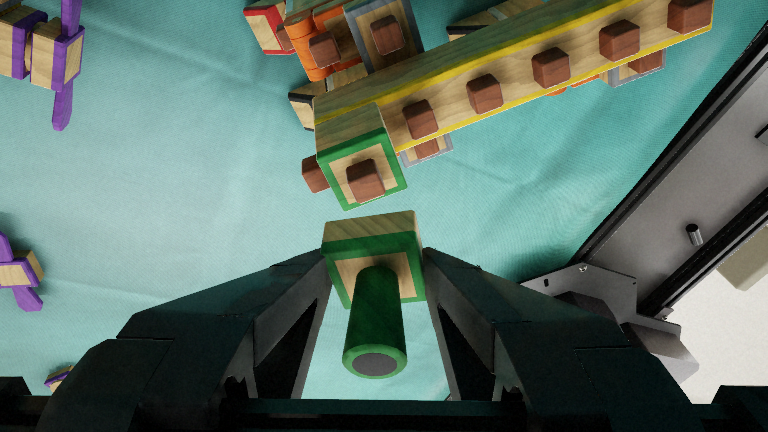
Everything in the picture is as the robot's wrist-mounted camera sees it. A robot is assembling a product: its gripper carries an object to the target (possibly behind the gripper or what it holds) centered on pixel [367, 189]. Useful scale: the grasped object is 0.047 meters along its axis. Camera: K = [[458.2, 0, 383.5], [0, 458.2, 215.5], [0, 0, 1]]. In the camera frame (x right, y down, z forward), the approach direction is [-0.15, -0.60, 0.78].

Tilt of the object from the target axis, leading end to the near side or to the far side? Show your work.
Leading end at (378, 245)
30 mm back along its center line: (376, 314)
If it were straight, that would be at (391, 308)
The difference has a component of 4.2 px to the far side
At about 2.11 px/mm, that's 4.2 / 2.11 = 2.0 mm
Its tail end leans asin(2.0 / 30) = 4° that way, so its leading end points to the near side
=> Near side
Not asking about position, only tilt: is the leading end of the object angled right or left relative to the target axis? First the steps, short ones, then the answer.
Leading end at (378, 245)
30 mm back along its center line: (376, 314)
If it were straight, that would be at (391, 308)
The difference has a component of 16.8 px left
At about 3.21 px/mm, that's 16.8 / 3.21 = 5.2 mm
Its tail end leans asin(5.2 / 30) = 10° that way, so its leading end points right
=> Right
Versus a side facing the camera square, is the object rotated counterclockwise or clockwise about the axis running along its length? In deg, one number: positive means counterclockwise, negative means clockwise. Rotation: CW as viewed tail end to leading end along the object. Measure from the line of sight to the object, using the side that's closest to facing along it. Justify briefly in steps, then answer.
Across its leading end, its midline runs from (336, 250) to (421, 239)
Square to the camera, that would run from (334, 243) to (421, 246)
So it's rolled about 13° counterclockwise
=> 13
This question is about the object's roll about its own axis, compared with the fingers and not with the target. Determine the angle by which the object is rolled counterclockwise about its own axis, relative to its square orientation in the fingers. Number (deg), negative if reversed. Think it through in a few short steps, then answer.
Across its leading end, its midline runs from (336, 250) to (421, 239)
Square in the fingers, that would run from (334, 244) to (421, 245)
So it's rolled about 12° counterclockwise
=> 12
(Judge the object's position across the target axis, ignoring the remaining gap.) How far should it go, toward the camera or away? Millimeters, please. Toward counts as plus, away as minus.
+2.6 mm
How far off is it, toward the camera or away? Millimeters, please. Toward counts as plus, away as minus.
-2.6 mm
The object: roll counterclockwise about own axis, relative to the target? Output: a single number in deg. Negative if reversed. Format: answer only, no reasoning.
-8
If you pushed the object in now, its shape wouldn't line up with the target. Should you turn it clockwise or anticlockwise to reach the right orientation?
Turn it anticlockwise.
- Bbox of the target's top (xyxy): [347, 171, 386, 206]
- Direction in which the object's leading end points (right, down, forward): [0.01, -0.68, 0.73]
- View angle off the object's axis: 47 degrees
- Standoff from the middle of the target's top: 32.2 mm
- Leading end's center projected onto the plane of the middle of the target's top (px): (367, 194)
